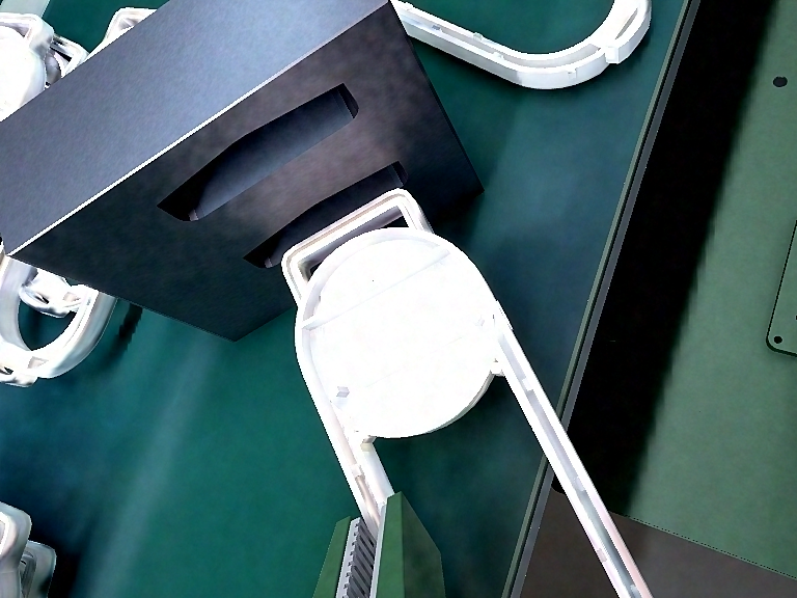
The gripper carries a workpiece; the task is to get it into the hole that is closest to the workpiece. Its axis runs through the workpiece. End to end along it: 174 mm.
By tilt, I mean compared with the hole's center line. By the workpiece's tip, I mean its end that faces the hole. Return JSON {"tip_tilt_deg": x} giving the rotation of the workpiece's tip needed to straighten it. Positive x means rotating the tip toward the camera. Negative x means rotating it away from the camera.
{"tip_tilt_deg": -7.6}

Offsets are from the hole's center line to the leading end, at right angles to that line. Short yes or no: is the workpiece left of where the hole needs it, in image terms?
No

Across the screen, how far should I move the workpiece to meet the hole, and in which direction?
5 mm to the left

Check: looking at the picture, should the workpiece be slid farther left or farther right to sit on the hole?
Farther left
